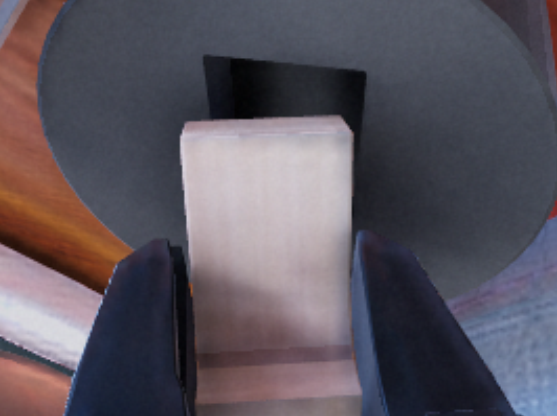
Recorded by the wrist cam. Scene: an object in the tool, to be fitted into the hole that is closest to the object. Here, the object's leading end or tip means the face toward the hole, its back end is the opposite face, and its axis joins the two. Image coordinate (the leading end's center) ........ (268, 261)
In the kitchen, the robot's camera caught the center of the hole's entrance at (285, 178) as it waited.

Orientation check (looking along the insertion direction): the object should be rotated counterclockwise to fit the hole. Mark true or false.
False
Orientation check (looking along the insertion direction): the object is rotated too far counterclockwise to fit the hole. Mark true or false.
True
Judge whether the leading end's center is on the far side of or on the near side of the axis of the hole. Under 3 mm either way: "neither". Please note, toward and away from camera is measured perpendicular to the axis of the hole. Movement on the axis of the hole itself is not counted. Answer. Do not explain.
Far side
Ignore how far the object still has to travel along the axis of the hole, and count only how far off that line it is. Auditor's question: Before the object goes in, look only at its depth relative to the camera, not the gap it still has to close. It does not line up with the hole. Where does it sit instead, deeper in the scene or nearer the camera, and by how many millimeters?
Deeper in the scene, 5 mm
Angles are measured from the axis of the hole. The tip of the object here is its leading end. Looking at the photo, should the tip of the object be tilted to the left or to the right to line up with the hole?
To the right.
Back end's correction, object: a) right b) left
b
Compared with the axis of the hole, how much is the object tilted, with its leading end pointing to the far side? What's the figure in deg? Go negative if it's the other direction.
31
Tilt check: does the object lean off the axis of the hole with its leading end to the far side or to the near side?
Far side
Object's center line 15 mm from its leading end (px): (272, 295)
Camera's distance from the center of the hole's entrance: 14.2 cm
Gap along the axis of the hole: 19 mm
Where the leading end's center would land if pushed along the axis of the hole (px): (285, 194)
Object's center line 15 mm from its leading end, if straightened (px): (252, 323)
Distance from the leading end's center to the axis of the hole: 5 mm
